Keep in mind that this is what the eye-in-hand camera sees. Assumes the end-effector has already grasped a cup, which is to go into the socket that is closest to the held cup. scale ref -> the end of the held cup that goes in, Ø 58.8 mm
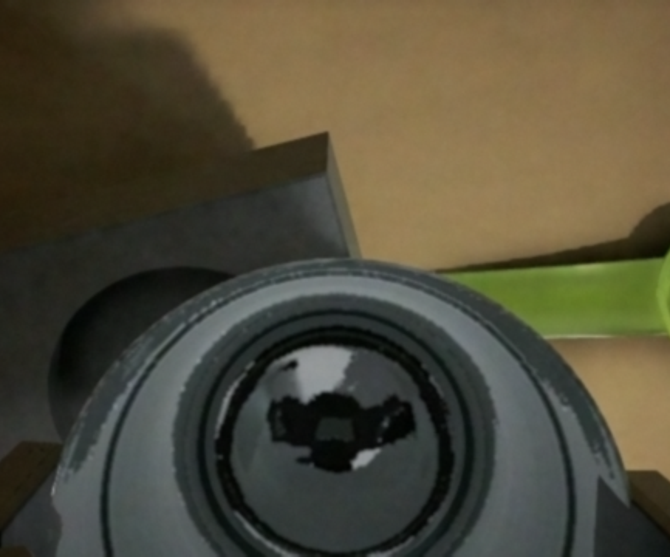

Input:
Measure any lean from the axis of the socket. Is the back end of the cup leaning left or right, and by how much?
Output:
Left, 2°
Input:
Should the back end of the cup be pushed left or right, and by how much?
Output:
Right, 2°
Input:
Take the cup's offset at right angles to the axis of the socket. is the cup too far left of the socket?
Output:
no
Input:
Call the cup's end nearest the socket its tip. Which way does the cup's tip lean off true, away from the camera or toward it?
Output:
Away
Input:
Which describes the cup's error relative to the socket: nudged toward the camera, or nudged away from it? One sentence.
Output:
It's nudged toward the camera.
